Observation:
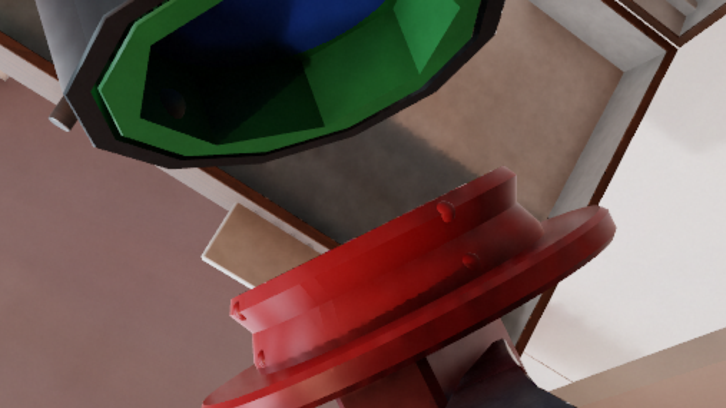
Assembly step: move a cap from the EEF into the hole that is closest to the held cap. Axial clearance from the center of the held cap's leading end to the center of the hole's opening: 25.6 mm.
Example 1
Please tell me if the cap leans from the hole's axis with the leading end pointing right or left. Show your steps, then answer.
Leading end at [368, 231]
20 mm back along its center line: [436, 368]
If it were straight, that would be at [421, 375]
The difference has a component of 16.9 px right
At about 7.82 px/mm, that's 16.9 / 7.82 = 2.2 mm
Its back end leans asin(2.2 / 20) = 6° that way, so its leading end points left
Answer: Left
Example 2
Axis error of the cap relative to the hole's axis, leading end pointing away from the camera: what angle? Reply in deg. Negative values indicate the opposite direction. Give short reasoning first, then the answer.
If it were straight, the cap would be seen about 73° from end-on
It's seen about 90° from end-on
Its back end leans 90 - 73 = 17° away from the camera, so its leading end points towards the camera
Answer: -17
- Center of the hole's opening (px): [302, 62]
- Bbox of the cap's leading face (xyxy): [224, 162, 508, 302]
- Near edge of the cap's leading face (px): [374, 229]
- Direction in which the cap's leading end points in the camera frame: [-0.44, -0.90, -0.06]
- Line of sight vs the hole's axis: 63°
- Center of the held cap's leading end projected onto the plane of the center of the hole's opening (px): [306, 63]
